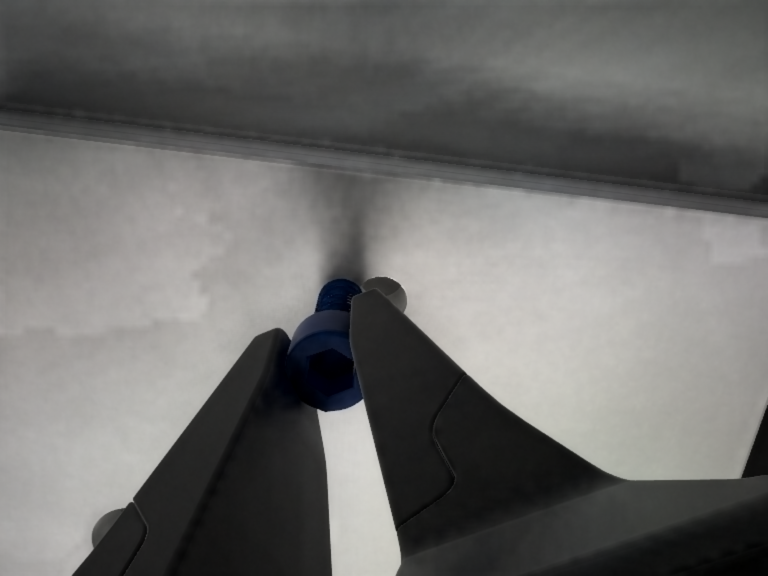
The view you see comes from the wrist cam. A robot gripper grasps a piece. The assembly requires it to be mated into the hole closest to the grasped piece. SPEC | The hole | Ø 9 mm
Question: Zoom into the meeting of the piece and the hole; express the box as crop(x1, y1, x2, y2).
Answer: crop(250, 220, 470, 440)
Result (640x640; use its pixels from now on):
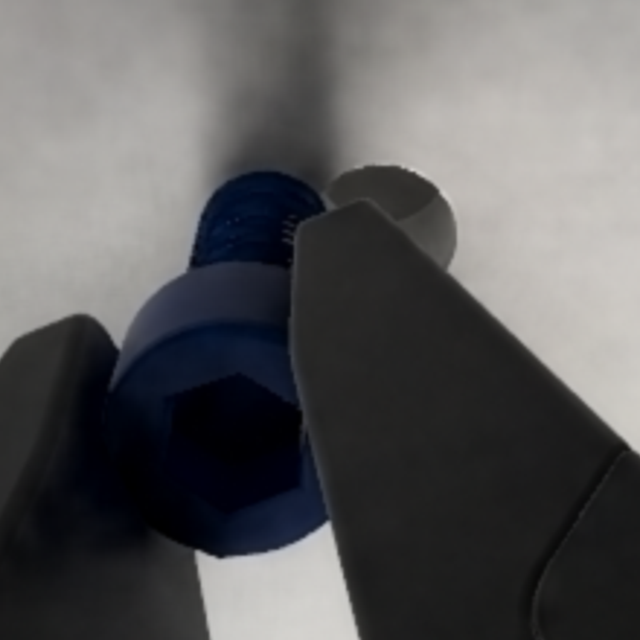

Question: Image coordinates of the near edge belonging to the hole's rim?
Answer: (387, 166)

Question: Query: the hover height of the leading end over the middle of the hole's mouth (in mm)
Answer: 0.5 mm

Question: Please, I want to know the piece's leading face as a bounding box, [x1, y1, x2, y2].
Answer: [199, 167, 332, 291]

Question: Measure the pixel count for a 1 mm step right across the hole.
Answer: 16.4

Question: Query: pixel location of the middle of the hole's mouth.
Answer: (381, 236)

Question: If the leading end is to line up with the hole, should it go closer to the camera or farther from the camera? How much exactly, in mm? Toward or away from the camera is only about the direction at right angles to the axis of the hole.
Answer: 0.0 mm

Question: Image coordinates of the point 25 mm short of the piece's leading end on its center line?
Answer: (237, 413)

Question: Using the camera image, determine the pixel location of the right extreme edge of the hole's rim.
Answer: (455, 241)

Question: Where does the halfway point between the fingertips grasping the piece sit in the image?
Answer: (222, 352)

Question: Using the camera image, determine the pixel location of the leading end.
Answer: (265, 229)

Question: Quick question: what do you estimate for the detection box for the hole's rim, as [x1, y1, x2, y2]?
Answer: [308, 166, 454, 304]

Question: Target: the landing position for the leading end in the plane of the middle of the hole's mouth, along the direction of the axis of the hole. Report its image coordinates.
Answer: (266, 226)

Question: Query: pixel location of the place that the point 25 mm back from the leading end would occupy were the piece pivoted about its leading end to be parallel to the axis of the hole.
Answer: (238, 415)
